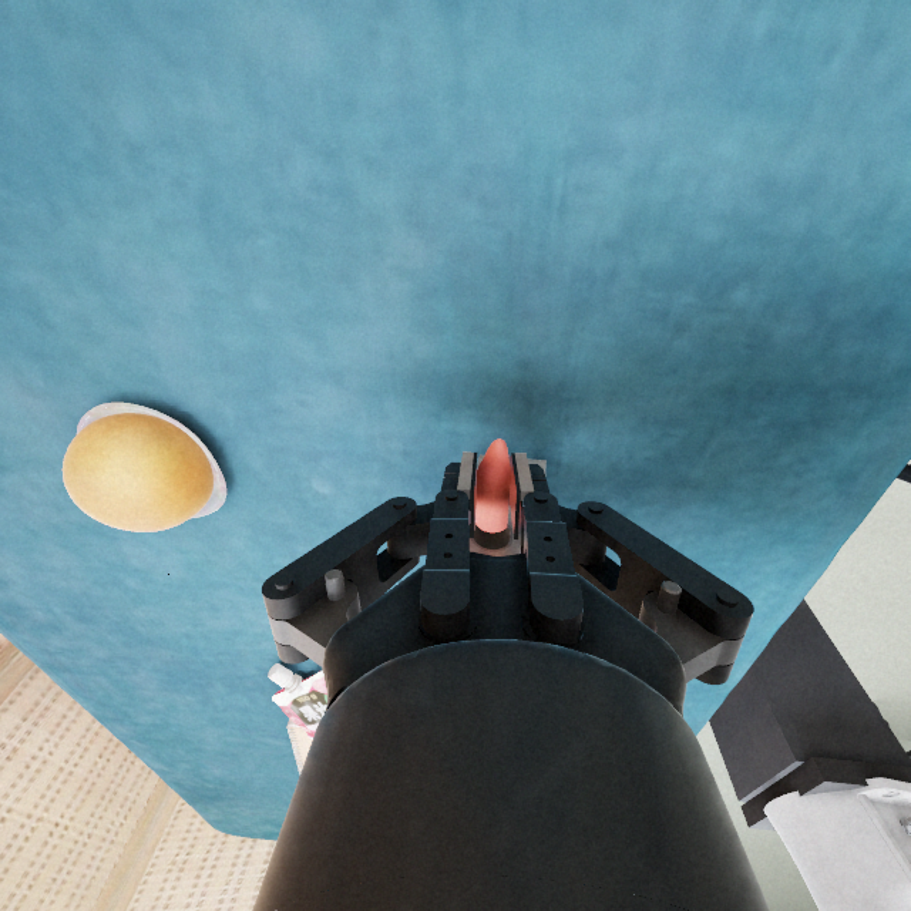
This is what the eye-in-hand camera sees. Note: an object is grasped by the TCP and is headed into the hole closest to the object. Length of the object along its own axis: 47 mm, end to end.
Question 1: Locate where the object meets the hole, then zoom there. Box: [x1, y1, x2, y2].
[410, 390, 600, 580]
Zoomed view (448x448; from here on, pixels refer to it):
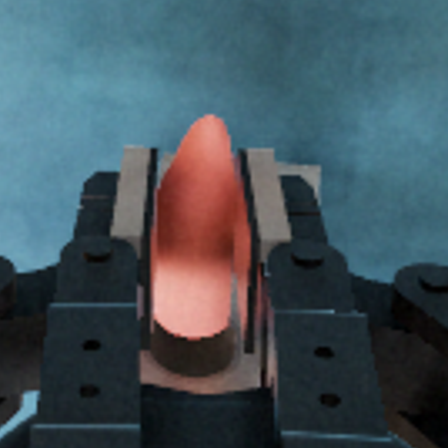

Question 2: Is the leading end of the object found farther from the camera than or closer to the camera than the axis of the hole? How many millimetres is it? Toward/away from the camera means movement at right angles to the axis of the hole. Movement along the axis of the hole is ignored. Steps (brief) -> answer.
Leading end at (192, 310), hole at (191, 342)
Gap along the axis ≈ 7.0 mm
Pushed straight in, it lands at (191, 335)
Its miss has a component of 7.4 px farther from the camera
Scale that way ≈ 3.59 px/mm
Offset = 7.4 / 3.59 = 2.1 mm
=> Farther, 2.1 mm
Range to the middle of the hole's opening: 21.8 cm
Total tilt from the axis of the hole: 3°
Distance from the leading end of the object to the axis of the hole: 2.1 mm
